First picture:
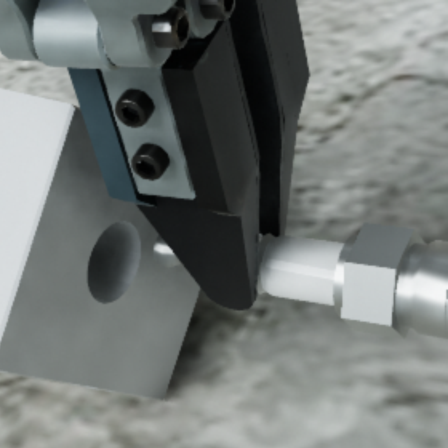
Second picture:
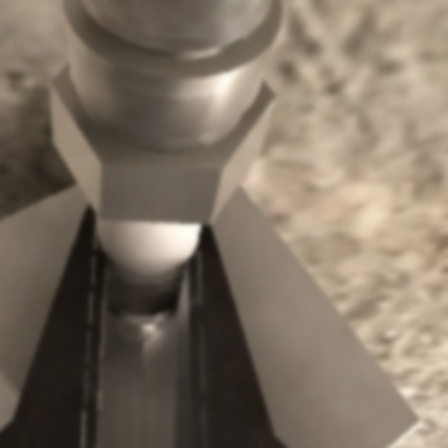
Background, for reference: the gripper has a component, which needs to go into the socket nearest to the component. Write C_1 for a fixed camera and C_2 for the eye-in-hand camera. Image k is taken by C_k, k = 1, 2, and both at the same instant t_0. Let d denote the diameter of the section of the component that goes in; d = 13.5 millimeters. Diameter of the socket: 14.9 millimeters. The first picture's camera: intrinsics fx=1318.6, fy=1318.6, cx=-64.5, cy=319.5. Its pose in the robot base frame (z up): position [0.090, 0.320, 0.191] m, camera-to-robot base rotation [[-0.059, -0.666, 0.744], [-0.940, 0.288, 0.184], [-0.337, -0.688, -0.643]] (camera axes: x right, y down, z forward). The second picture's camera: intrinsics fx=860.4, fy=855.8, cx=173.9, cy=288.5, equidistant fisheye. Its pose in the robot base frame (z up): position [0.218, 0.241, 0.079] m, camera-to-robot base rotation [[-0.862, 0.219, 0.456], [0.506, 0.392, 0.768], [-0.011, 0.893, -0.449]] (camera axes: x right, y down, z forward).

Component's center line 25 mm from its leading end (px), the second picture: [149, 213]

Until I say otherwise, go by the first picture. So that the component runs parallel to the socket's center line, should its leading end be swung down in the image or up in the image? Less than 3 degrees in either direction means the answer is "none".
Up

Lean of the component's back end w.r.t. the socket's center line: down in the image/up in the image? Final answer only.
Up
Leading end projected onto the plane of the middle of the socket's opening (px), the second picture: [133, 331]
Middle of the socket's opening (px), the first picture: [114, 262]
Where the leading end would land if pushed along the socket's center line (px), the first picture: [147, 244]
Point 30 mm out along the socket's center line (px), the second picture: [286, 255]

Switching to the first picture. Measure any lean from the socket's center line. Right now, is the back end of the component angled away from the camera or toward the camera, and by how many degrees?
Away from the camera, 8 degrees
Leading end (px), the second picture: [138, 322]
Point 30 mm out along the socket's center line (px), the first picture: [261, 308]

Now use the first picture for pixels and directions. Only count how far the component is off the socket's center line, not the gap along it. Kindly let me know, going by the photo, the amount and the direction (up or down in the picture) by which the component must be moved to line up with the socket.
Down, 5 mm
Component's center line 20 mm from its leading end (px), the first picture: [266, 263]

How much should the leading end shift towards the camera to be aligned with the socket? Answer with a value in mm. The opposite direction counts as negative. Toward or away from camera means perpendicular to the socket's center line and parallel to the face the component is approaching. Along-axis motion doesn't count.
8
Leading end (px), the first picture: [160, 248]
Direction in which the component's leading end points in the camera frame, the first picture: [-0.81, -0.16, 0.56]
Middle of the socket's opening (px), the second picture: [198, 363]
